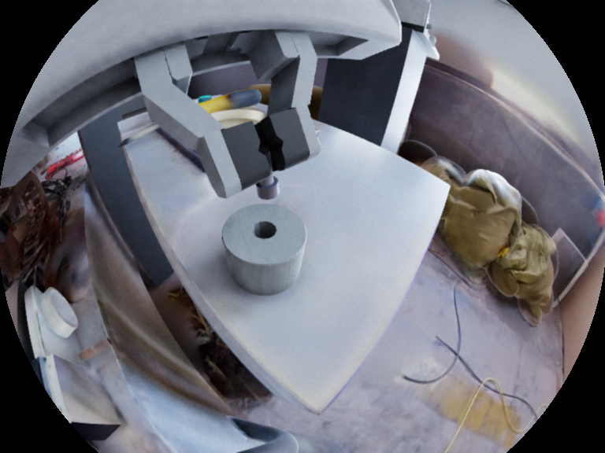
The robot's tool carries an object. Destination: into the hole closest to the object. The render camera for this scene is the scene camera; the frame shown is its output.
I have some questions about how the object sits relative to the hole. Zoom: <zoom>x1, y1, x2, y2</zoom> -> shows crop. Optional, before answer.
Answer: <zoom>210, 140, 340, 270</zoom>
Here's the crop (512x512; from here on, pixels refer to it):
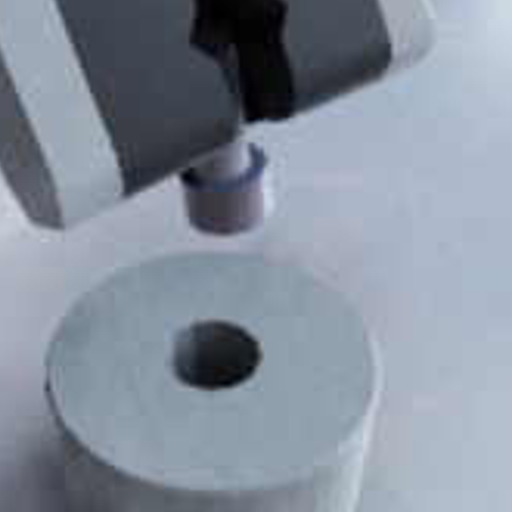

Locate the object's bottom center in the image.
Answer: (228, 208)

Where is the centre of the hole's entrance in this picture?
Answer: (212, 354)

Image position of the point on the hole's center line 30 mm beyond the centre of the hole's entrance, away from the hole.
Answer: (218, 81)

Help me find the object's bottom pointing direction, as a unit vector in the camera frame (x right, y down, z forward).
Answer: [0.02, 0.67, 0.74]

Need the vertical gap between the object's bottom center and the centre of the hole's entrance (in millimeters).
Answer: 15.4 mm

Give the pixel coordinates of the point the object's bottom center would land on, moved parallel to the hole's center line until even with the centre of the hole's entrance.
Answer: (225, 329)

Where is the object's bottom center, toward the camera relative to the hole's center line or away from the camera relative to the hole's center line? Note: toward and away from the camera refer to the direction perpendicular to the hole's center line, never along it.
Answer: Away

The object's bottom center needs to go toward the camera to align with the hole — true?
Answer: Yes

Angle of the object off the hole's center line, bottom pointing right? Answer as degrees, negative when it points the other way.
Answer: 9

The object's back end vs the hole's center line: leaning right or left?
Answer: Left

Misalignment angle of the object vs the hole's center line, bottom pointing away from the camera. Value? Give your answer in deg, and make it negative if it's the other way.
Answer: 3

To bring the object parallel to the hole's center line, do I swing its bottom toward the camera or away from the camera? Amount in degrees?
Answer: Toward, 3°
